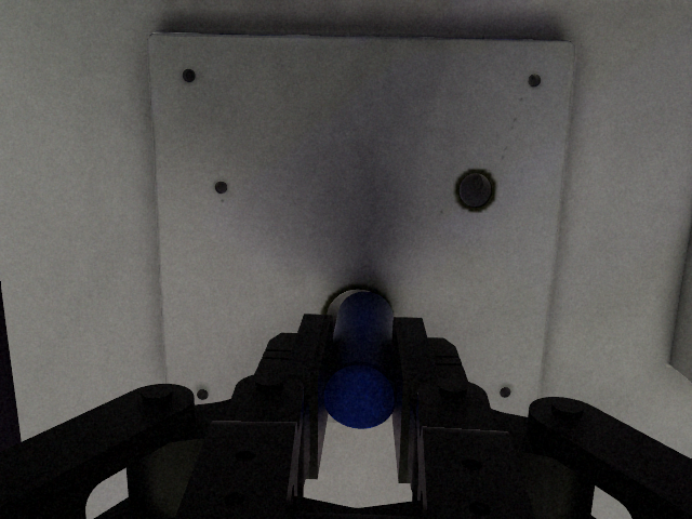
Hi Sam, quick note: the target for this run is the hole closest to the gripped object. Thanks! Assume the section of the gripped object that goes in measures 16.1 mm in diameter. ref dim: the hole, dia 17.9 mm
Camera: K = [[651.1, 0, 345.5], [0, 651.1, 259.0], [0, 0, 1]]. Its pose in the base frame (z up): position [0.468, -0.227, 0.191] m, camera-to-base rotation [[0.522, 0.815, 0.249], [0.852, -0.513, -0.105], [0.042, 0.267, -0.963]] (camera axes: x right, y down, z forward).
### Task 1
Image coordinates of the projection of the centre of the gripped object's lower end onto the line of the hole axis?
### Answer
(357, 323)
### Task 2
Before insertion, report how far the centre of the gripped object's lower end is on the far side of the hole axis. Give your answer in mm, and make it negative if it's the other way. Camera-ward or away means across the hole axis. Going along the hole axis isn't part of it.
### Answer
-1.4
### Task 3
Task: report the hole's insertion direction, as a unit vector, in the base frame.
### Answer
[0.00, 0.00, -1.00]
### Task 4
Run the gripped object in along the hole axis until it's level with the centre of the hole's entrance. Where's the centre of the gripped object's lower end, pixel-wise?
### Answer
(364, 313)
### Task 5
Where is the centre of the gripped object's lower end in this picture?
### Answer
(365, 317)
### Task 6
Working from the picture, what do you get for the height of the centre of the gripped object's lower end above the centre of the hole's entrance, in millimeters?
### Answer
3.4 mm
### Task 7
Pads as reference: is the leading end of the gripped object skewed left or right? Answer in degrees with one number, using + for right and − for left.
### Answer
1
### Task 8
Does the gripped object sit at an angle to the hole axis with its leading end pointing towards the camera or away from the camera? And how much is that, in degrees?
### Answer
away, 2°
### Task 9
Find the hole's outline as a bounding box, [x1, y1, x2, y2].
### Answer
[326, 289, 388, 347]
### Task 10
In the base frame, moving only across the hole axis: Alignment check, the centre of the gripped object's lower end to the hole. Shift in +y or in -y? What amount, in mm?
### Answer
-y, 2.8 mm
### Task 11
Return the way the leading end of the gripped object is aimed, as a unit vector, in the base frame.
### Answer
[0.06, 0.07, -1.00]
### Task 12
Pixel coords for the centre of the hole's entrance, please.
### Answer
(357, 319)
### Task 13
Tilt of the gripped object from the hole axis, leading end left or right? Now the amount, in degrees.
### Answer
right, 5°
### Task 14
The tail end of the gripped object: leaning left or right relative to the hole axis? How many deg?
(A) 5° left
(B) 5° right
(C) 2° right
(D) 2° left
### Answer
A
